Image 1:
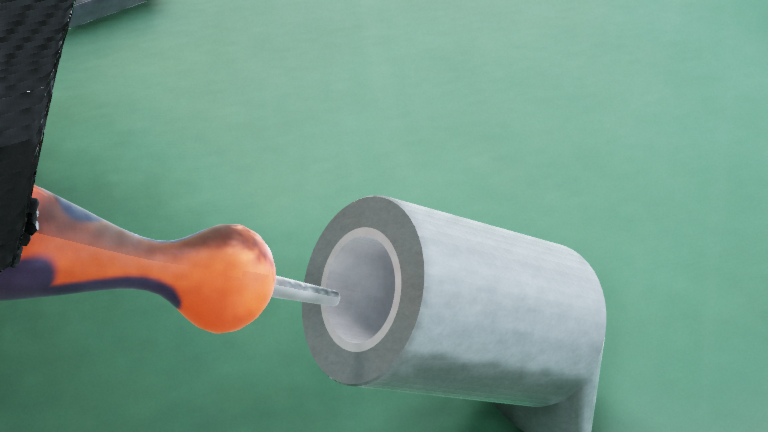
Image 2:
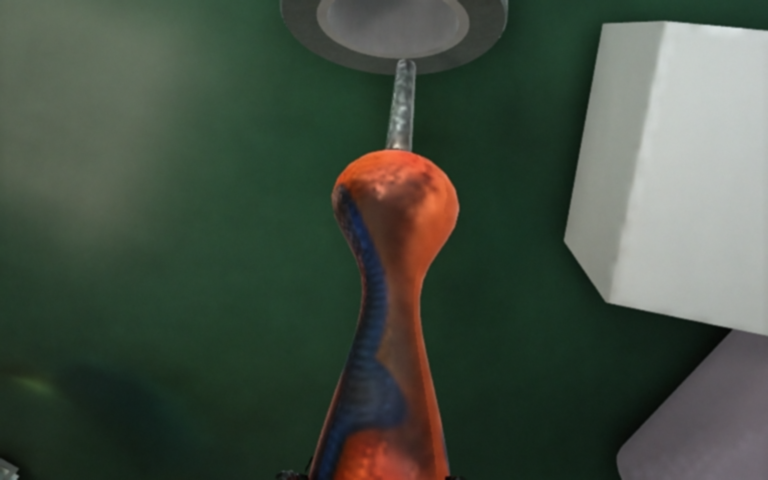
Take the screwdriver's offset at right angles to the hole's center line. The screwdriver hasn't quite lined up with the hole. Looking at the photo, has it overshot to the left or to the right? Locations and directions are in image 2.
It has overshot to the right.

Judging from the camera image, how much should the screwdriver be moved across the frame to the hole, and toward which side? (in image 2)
2.6 mm toward the left

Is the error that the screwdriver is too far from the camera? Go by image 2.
Yes
